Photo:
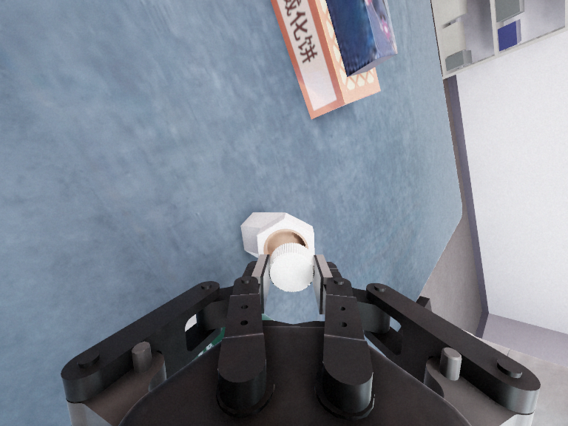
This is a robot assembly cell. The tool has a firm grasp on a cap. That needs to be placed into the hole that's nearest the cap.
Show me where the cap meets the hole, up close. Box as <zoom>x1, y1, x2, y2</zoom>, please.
<zoom>250, 220, 350, 320</zoom>
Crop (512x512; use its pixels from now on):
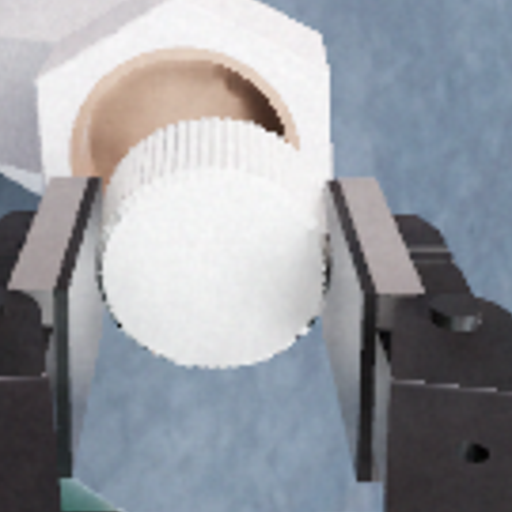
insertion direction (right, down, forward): [0.06, -0.21, 0.98]

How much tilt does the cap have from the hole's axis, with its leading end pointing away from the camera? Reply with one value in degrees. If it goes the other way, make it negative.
-7

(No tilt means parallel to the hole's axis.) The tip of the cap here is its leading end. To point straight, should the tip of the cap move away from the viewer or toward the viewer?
away

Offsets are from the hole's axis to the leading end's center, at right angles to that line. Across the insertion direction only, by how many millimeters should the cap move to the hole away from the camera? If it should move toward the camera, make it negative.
+1.1 mm

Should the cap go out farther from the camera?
Yes
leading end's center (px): (214, 217)
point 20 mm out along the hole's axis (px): (176, 209)
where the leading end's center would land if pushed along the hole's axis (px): (218, 154)

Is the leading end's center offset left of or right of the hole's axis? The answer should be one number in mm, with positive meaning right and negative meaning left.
5.4
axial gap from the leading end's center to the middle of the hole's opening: 23.4 mm
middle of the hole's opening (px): (184, 157)
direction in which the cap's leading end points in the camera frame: [0.04, -0.33, 0.94]
